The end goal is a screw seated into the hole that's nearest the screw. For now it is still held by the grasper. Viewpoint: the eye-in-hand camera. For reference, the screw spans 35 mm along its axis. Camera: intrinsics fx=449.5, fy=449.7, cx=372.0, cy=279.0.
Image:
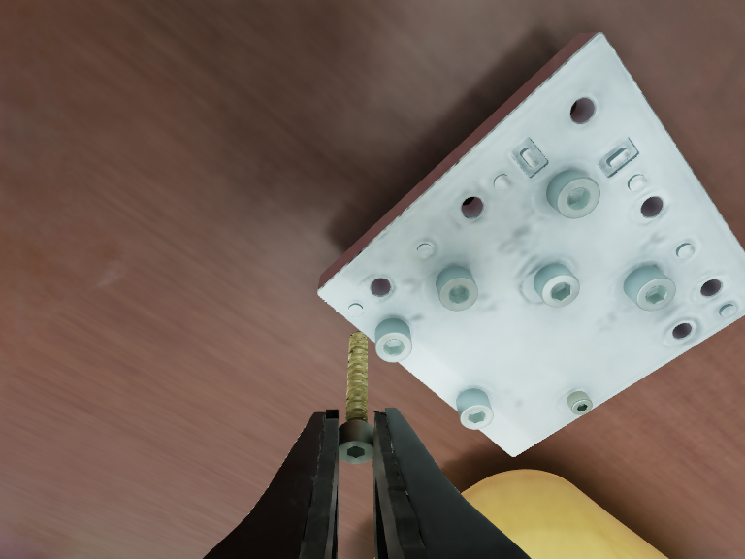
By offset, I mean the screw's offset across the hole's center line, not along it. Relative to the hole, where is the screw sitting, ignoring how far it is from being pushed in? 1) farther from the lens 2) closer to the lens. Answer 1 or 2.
2

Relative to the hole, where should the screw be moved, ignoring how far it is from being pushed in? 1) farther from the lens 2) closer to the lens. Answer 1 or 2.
1

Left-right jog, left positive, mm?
-7.0 mm

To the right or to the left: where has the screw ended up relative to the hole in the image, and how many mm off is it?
To the left, 7.0 mm

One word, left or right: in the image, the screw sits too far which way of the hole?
left

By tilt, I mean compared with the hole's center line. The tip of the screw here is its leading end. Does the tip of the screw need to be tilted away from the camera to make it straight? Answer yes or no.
yes

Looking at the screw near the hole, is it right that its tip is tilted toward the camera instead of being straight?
Yes

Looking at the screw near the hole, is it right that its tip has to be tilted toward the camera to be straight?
No
